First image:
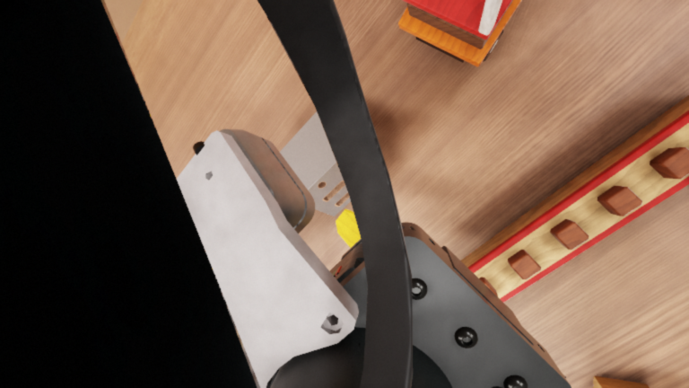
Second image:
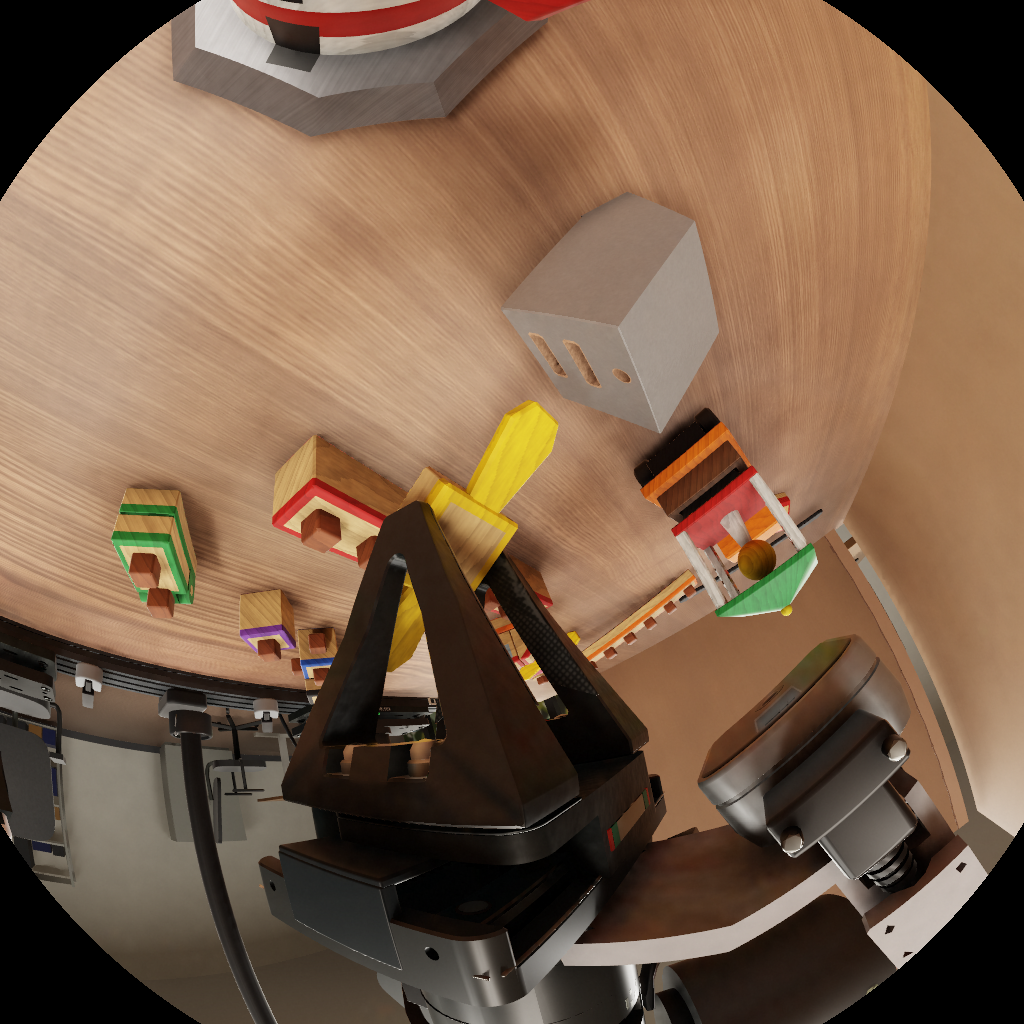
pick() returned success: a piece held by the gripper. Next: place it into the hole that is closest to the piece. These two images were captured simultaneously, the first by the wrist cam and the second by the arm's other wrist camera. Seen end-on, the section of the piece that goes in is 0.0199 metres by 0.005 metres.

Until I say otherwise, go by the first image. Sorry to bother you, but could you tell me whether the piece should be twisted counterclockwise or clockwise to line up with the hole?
Clockwise
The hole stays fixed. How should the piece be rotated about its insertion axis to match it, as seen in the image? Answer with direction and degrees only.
clockwise 9 degrees
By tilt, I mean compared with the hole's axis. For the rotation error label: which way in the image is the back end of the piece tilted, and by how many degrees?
Right, 5°
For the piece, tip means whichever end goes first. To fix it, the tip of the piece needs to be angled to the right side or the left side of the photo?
It needs to be angled to the right side.
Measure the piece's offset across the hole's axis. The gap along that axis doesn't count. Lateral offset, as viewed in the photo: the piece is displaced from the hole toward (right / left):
Left
